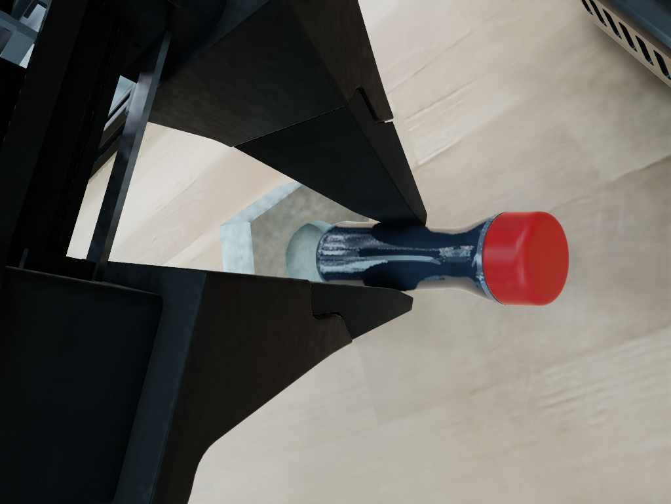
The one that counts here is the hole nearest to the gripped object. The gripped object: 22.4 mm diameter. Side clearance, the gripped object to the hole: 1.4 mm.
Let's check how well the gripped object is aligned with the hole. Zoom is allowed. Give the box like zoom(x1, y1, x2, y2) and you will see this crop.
zoom(200, 70, 560, 430)
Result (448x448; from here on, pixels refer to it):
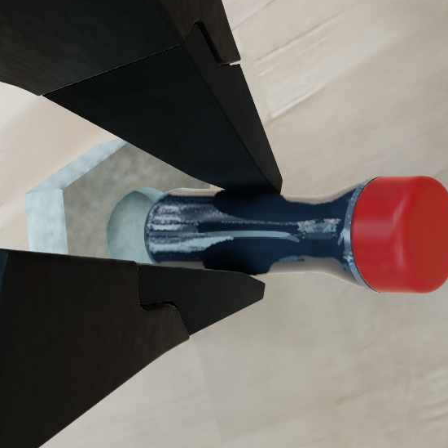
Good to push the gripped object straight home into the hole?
Yes. It's lined up and straight, so push it straight in.
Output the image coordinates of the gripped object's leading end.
(180, 233)
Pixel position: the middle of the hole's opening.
(147, 234)
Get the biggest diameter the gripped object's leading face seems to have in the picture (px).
90 px
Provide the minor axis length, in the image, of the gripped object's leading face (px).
72 px
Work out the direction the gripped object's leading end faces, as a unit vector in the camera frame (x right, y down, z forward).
[-0.58, 0.01, 0.81]
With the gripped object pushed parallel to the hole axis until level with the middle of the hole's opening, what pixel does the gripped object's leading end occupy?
(146, 233)
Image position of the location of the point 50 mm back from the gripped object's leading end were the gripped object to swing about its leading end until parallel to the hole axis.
(353, 237)
